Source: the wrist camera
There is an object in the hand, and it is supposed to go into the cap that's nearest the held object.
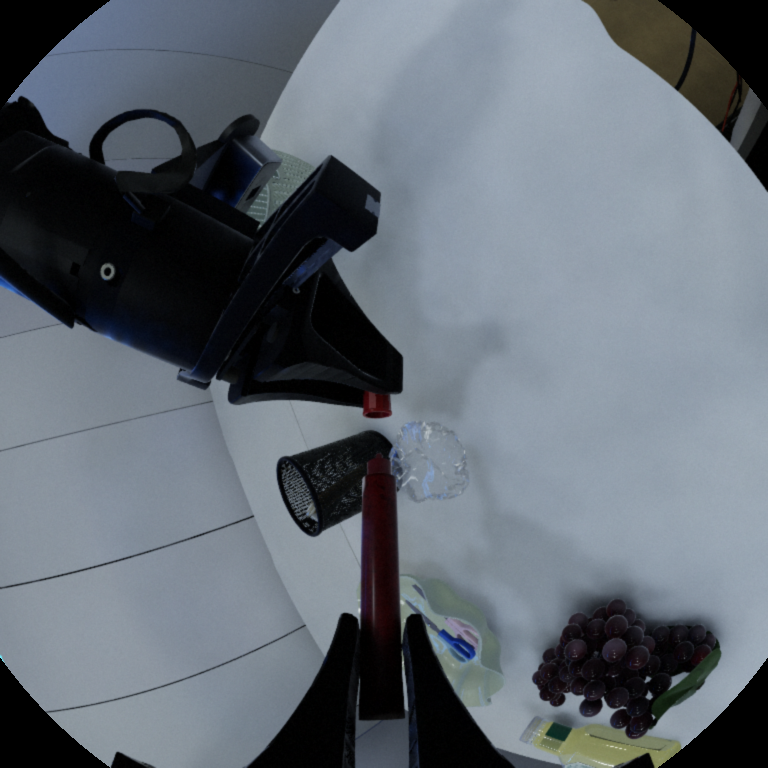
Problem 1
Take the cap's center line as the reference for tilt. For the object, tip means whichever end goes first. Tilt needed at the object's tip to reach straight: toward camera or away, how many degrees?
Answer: Toward, 22.3°
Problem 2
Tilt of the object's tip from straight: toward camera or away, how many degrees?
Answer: Away, 22.3°
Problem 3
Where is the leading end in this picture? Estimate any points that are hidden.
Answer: (379, 453)
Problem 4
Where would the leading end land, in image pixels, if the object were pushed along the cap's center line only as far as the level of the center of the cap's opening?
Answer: (377, 409)
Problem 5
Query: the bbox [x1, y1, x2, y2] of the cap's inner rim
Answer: [365, 411, 389, 417]
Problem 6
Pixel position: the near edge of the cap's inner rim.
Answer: (377, 411)
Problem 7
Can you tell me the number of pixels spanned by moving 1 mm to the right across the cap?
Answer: 2.0
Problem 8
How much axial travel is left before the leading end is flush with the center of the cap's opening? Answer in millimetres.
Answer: 20 mm
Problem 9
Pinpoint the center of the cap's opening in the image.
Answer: (377, 414)
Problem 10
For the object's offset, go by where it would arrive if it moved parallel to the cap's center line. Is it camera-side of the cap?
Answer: Yes.
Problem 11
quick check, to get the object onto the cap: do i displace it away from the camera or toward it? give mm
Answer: away from the camera, 10 mm
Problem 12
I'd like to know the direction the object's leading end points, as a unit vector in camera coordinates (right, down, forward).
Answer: [-0.01, -0.74, 0.68]
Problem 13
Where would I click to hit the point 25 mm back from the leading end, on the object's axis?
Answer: (379, 505)
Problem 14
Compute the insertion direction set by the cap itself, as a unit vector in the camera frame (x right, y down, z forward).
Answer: [-0.04, -0.94, 0.35]
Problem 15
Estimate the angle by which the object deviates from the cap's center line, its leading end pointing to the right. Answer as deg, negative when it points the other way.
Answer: 1.5
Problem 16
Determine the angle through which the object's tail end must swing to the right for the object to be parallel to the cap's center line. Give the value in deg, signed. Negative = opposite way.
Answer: 1.5
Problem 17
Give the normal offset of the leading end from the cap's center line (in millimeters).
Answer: 10
